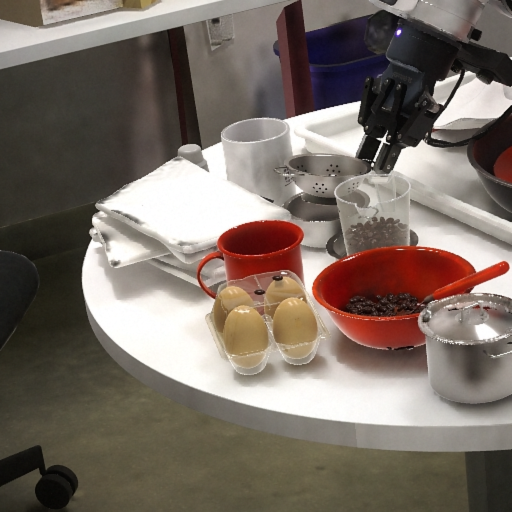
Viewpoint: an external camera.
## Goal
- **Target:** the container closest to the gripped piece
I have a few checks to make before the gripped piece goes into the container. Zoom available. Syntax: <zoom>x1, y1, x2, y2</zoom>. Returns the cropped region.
<zoom>250, 140, 380, 270</zoom>
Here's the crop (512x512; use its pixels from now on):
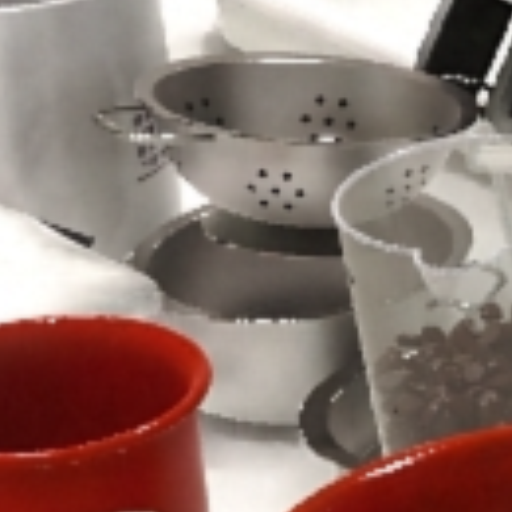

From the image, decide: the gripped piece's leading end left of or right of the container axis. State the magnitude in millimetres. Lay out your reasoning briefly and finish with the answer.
Lower end at (297, 231), container at (300, 250)
Gap along the axis ≈ 5.6 mm
Pushed straight in, it lands at (299, 249)
Its miss has a component of 1.1 px left
Scale that way ≈ 3.45 px/mm
Offset = 1.1 / 3.45 = 0.3 mm
Answer: left, 0.3 mm

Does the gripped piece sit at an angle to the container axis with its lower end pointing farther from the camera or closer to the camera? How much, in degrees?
closer, 7 degrees

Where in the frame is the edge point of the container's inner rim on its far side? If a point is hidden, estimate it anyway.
(294, 190)

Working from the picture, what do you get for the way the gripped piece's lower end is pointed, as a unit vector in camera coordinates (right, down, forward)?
[-0.05, 0.95, 0.31]

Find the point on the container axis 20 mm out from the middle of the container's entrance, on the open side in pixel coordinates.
(293, 186)

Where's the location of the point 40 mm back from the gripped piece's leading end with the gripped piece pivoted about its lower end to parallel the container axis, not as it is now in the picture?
(283, 104)
